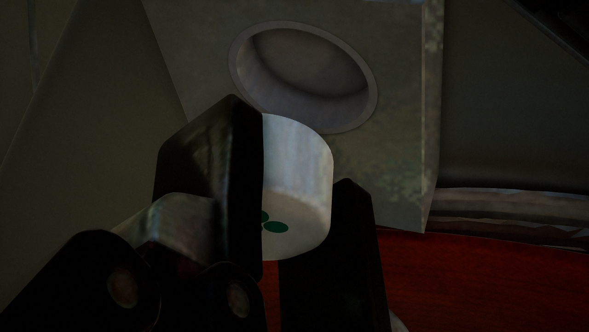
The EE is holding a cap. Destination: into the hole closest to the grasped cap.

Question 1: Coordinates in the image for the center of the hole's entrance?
(301, 81)
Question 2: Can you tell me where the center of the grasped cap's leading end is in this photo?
(262, 155)
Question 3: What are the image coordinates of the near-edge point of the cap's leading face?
(279, 112)
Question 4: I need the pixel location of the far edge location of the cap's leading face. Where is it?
(247, 193)
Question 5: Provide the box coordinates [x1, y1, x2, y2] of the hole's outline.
[236, 28, 369, 128]
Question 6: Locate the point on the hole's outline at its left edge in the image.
(237, 54)
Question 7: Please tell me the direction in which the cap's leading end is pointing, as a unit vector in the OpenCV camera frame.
[0.06, -0.81, 0.58]
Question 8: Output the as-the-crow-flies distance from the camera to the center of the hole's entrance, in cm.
15.6 cm
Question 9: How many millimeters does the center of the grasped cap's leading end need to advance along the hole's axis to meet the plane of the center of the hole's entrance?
20 mm
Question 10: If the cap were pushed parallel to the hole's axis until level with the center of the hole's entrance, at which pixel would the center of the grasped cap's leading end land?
(292, 86)
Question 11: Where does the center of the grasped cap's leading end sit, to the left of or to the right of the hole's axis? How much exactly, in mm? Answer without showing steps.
left, 1 mm
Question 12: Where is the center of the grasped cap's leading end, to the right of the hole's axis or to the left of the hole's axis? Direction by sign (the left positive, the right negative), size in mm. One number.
1
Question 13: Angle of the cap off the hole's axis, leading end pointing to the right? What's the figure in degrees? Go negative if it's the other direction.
-14
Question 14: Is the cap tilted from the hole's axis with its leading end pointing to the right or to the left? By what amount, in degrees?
left, 14 degrees
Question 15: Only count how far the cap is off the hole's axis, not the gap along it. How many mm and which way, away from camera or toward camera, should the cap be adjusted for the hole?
3 mm toward the camera.
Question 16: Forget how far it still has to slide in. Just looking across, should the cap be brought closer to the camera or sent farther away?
closer
